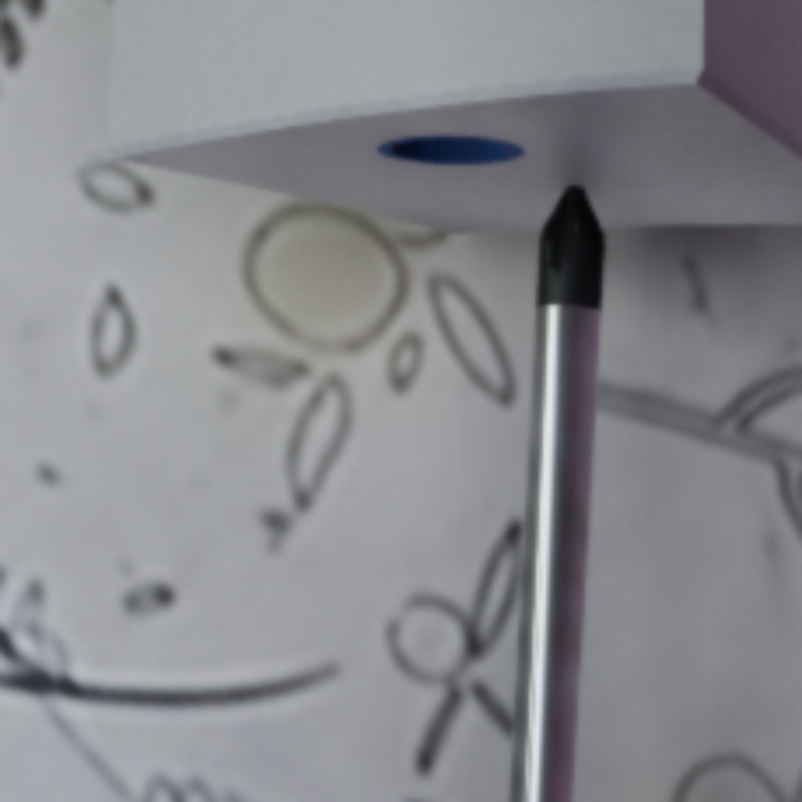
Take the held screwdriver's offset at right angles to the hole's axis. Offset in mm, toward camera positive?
-8.9 mm
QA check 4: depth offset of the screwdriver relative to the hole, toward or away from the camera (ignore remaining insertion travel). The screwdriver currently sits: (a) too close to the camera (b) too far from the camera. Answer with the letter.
b
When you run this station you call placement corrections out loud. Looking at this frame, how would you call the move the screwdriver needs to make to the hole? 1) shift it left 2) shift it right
1
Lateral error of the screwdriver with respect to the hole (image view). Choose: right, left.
Right
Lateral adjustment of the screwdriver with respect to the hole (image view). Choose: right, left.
Left
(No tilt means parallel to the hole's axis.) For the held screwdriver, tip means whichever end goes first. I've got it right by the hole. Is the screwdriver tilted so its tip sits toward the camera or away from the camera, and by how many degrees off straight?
Tip away from the camera, 3.7°
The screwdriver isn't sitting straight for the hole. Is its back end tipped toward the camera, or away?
Toward
